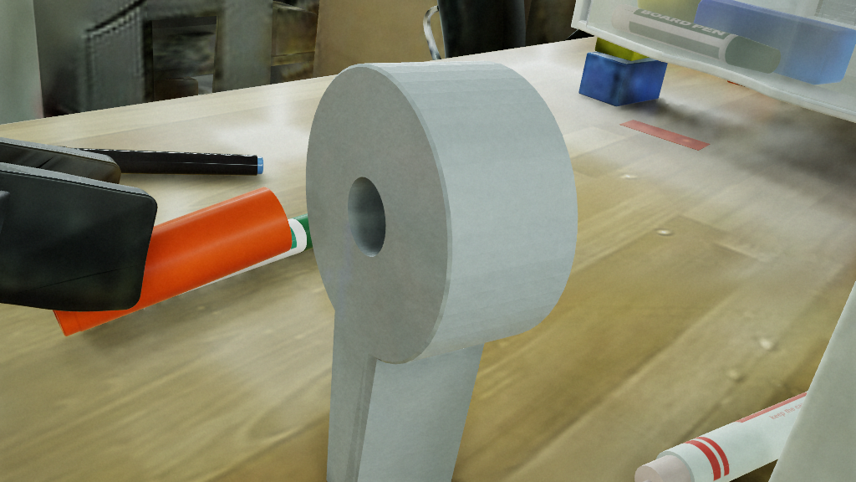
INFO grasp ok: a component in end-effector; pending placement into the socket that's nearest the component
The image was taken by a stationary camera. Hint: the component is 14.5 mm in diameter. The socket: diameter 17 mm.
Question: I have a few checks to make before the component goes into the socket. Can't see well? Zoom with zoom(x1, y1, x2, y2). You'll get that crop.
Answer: zoom(110, 30, 480, 400)
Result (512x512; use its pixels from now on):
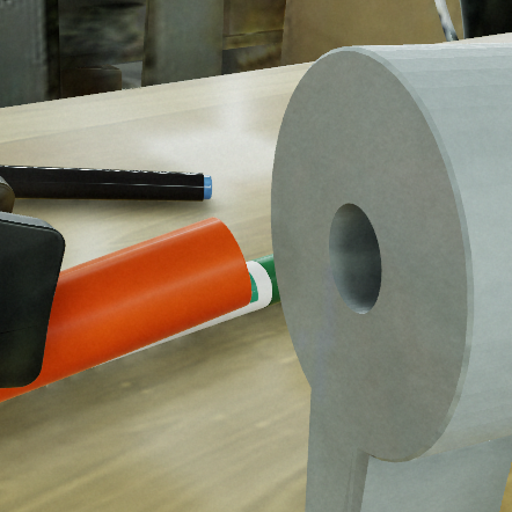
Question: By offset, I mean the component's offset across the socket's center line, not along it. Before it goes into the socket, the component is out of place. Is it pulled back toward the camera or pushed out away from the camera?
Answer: Pushed out
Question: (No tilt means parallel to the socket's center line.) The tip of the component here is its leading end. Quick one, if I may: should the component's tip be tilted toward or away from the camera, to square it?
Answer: Away
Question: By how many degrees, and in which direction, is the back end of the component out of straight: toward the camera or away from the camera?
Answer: 3°, away from the camera
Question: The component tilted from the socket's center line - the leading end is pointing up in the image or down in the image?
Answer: up
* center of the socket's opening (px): (354, 258)
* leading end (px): (230, 261)
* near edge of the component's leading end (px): (245, 259)
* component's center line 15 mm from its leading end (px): (137, 296)
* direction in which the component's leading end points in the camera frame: [0.82, -0.36, 0.45]
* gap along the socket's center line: 16.3 mm
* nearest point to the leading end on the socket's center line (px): (255, 272)
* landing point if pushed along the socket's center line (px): (325, 248)
